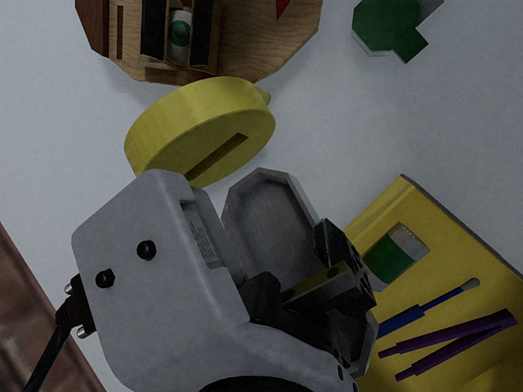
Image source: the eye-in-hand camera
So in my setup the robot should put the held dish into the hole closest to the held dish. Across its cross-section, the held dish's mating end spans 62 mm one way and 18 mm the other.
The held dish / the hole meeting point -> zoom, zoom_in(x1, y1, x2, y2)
zoom_in(100, 82, 410, 392)
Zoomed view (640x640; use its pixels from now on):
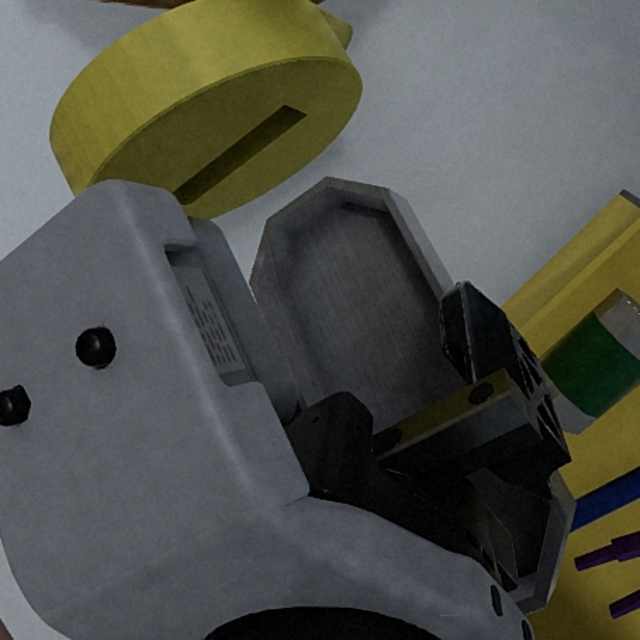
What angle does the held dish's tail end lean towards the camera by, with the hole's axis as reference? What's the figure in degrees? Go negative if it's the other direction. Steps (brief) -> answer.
If it were straight, the held dish would be seen about 75° from end-on
It's seen about 64° from end-on
Its tail end leans 75 - 64 = 11° closer to the camera, so its leading end points farther from the camera
=> 11
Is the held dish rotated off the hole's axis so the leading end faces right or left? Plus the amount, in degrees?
right, 4°
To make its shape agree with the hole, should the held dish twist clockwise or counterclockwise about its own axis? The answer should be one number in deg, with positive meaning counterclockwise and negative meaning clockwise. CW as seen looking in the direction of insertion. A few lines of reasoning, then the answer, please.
Across its leading end, its midline runs from (276, 225) to (341, 179)
Matched to the hole, that would run from (276, 225) to (341, 179)
So it's rolled about 0°
=> 0
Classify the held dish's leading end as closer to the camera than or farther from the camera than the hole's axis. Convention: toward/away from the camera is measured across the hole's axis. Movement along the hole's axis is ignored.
closer
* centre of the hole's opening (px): (233, 159)
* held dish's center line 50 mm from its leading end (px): (366, 322)
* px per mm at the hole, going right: 2.6
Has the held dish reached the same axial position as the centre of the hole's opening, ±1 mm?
no
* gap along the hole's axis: 31.1 mm
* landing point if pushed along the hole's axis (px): (268, 134)
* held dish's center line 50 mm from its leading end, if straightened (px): (376, 321)
